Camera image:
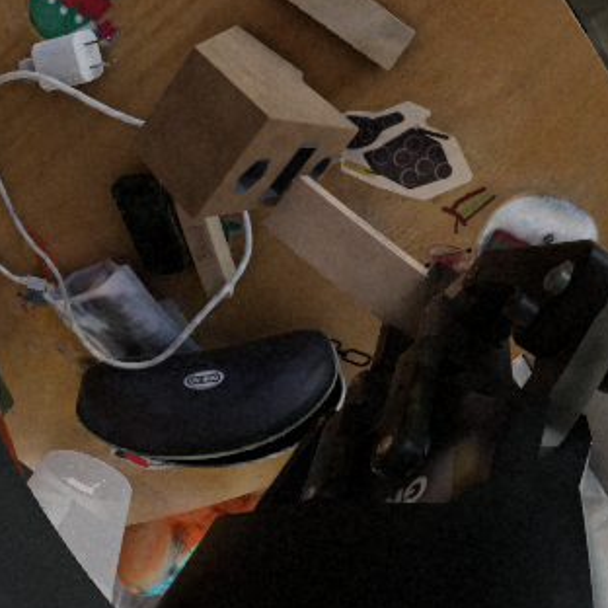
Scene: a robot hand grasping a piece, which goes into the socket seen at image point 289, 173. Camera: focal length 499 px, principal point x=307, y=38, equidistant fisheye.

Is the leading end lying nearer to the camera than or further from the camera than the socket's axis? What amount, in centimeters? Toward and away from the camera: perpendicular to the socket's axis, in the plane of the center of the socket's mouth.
Hard to tell from this view: somewhere between 0.10 cm further and 1.20 cm further. I'd look again from closer, or from another side.
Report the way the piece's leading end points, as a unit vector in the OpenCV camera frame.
[-0.76, -0.56, 0.33]
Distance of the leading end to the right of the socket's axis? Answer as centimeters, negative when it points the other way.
-0.86
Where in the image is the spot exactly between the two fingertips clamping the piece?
x=430, y=304
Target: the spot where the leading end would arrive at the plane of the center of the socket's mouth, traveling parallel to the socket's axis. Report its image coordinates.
x=277, y=192
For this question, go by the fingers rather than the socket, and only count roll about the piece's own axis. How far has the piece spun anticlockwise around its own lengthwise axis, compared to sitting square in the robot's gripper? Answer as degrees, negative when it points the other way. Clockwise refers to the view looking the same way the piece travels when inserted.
-11
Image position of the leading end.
x=284, y=199
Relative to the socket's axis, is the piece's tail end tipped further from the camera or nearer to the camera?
further
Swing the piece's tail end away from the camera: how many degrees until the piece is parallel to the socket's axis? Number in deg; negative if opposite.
-7
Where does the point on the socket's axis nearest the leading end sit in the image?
x=297, y=180
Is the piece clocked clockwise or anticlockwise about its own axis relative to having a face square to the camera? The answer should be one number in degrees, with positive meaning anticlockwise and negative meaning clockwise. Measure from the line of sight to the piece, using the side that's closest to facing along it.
12
